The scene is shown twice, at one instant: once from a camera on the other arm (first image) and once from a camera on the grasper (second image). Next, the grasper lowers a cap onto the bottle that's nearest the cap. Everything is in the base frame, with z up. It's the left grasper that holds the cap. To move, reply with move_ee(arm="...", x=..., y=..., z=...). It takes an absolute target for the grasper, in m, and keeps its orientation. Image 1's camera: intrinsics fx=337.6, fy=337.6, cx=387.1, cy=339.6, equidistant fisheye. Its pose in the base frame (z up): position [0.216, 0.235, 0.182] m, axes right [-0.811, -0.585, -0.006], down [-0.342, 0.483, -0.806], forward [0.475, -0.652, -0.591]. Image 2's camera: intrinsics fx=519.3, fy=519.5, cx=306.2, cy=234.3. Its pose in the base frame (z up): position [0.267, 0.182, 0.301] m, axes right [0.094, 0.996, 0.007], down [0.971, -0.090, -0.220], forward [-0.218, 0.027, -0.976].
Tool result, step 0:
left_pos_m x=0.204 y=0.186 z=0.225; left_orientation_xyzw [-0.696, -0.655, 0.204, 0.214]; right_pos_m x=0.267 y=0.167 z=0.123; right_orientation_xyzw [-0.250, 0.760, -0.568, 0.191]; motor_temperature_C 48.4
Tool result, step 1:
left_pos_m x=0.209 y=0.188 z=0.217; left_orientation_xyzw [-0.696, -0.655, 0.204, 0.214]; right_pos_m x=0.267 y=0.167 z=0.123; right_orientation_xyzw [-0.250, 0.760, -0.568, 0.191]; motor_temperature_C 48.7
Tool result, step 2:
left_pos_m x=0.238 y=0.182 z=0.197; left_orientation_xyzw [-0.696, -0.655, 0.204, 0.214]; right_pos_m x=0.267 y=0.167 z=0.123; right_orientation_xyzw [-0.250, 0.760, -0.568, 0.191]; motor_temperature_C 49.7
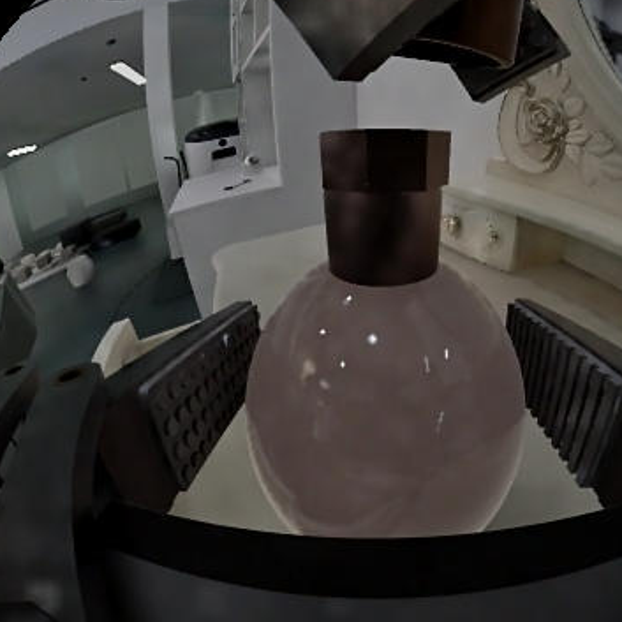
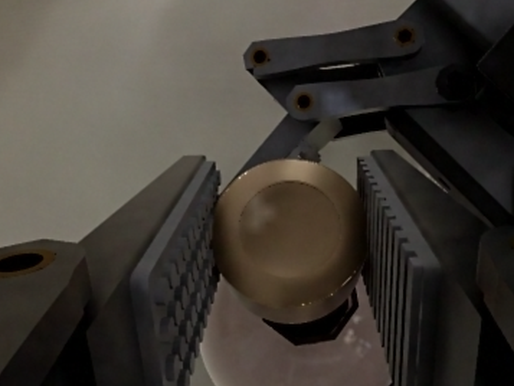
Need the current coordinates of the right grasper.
x=0.267 y=0.167 z=0.123
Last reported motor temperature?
49.7 C
